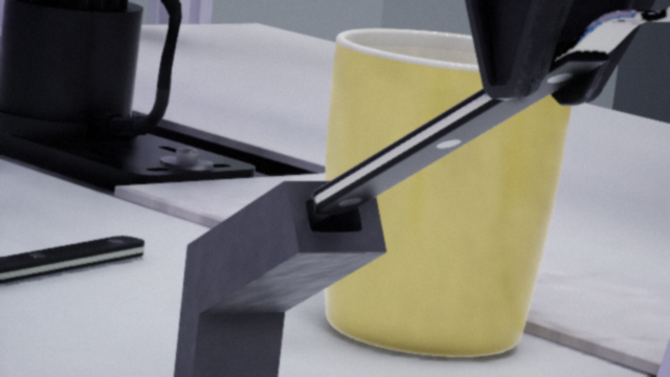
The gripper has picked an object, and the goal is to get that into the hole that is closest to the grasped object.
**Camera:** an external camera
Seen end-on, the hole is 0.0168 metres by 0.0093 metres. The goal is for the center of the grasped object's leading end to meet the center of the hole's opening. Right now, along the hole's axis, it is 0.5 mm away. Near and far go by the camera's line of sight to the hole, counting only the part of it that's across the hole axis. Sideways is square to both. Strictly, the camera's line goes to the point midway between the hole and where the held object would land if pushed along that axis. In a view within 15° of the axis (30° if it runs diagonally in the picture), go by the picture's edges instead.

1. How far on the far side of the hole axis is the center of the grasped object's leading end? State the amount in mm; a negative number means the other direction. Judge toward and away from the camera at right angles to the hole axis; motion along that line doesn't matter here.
-2
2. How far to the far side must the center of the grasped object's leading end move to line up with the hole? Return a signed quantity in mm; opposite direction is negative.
+2
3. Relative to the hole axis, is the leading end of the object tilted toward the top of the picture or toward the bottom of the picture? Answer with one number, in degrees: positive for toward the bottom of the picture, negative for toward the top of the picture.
-1
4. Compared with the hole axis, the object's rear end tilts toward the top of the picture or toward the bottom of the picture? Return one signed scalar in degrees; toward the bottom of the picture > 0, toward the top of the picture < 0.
+1
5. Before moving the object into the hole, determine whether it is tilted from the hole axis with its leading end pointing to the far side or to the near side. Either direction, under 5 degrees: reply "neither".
neither
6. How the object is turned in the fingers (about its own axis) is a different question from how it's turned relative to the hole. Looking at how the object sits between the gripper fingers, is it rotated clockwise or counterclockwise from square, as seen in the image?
Counterclockwise
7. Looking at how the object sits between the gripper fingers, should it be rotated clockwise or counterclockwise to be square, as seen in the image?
Clockwise
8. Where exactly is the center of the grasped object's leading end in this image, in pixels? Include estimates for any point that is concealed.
(323, 206)
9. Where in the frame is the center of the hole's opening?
(334, 215)
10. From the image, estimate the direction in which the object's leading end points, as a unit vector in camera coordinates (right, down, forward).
[-0.53, 0.32, 0.79]
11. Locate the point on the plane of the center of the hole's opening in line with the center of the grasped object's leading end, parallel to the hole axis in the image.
(323, 207)
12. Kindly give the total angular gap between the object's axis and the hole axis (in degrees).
1 degree
